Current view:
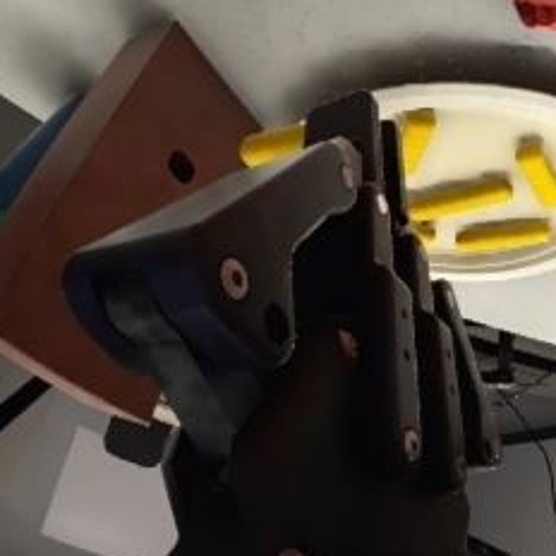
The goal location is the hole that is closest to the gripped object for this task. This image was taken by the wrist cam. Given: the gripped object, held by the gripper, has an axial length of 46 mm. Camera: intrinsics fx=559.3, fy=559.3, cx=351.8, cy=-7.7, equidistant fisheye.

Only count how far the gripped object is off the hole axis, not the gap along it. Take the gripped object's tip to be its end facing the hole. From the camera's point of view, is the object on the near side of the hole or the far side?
The near side.
